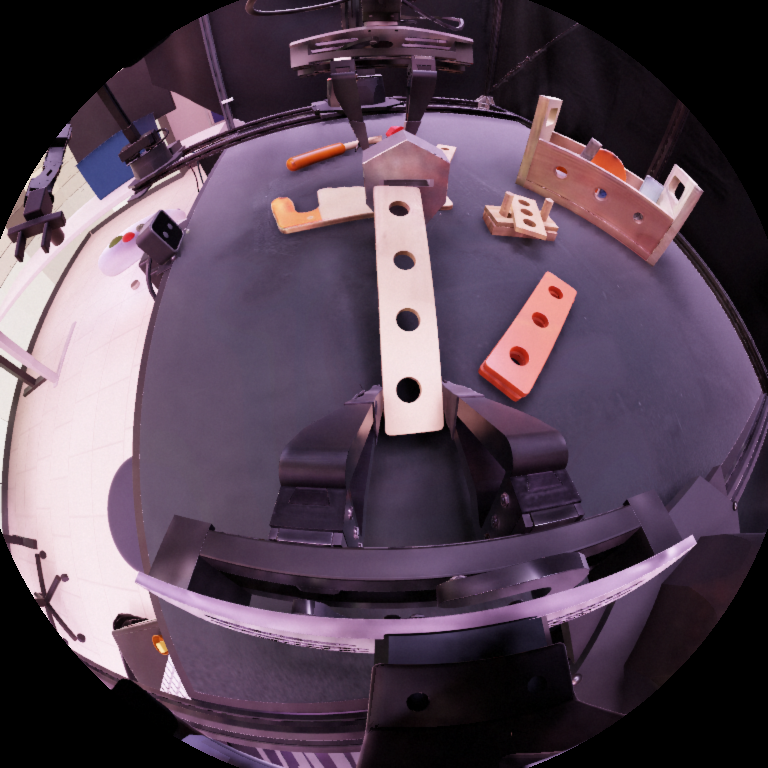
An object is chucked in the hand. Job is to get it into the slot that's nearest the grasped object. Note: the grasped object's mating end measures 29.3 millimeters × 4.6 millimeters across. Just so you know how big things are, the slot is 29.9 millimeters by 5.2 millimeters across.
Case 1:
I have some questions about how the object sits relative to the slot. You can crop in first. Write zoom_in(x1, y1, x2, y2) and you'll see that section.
zoom_in(310, 140, 520, 350)
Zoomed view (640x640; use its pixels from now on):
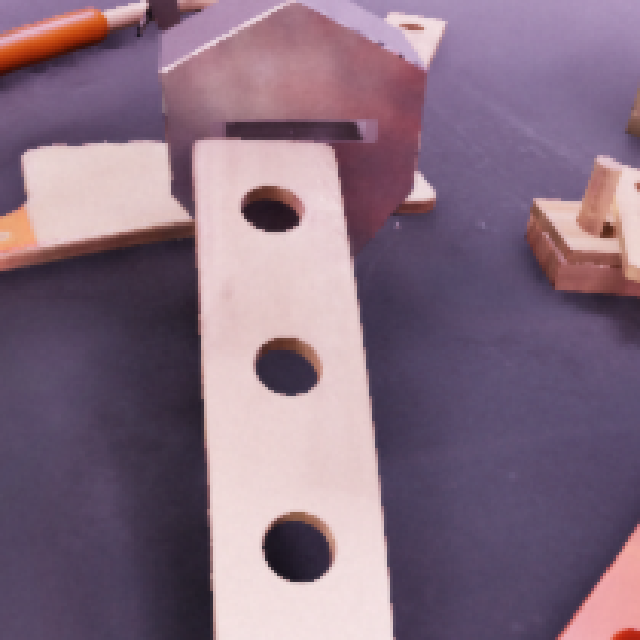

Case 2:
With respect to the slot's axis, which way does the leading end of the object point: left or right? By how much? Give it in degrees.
4° right

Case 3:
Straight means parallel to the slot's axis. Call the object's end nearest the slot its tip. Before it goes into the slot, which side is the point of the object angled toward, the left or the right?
It's angled toward the right.

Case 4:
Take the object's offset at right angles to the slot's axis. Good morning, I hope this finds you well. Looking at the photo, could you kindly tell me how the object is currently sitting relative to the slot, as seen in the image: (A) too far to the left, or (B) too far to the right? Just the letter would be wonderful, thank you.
A

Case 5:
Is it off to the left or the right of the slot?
left

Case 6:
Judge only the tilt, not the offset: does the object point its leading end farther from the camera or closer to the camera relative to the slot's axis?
Closer
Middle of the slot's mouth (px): x=294, y=130
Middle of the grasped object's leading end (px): x=262, y=146
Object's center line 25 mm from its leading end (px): x=271, y=233
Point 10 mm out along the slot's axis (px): x=299, y=149
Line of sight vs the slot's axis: 26°
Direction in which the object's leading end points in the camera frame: [-0.05, -1.00, 0.08]
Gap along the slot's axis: 6.0 mm
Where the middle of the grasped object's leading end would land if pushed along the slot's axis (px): x=260, y=135
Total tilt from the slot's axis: 20°
